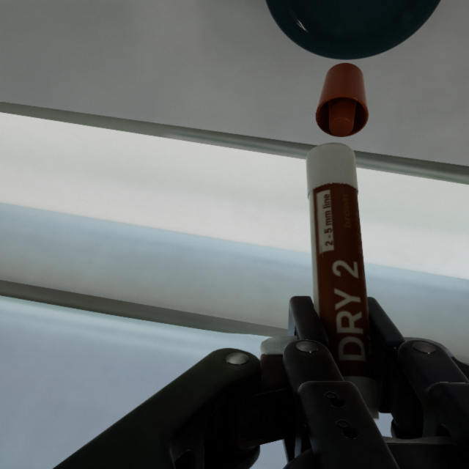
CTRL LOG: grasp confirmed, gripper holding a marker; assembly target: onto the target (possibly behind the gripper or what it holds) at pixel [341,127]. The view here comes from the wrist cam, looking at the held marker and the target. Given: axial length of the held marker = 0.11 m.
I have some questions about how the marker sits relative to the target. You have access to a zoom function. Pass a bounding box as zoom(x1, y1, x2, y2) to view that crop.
zoom(250, 100, 390, 240)
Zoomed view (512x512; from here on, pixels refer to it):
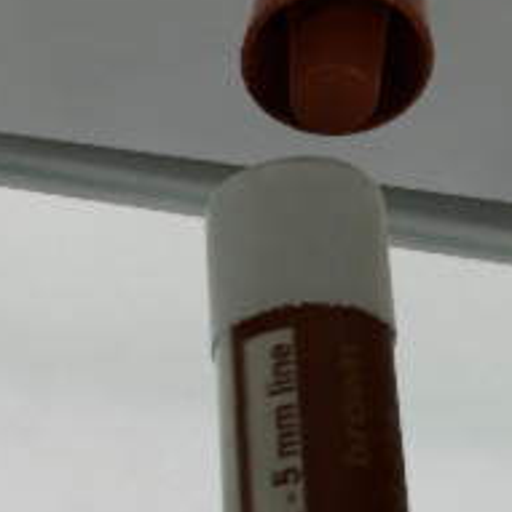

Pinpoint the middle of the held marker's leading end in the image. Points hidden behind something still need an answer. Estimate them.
(292, 203)

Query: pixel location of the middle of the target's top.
(333, 100)

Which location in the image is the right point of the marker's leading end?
(383, 197)

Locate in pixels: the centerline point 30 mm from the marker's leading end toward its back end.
(313, 472)

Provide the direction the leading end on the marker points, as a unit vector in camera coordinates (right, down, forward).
[0.02, -0.91, 0.42]

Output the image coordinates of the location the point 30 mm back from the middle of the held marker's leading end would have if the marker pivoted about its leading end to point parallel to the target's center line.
(274, 432)

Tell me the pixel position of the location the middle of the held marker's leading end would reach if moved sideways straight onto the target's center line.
(331, 132)

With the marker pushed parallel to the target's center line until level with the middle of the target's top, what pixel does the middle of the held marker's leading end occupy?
(295, 172)

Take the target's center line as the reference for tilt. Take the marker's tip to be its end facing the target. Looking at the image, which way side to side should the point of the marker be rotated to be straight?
Right

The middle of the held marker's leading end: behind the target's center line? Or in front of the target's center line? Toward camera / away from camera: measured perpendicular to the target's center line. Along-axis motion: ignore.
behind

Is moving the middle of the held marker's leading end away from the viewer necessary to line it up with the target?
no

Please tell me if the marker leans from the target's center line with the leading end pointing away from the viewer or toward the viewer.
toward

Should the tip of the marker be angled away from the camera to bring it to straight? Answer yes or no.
yes
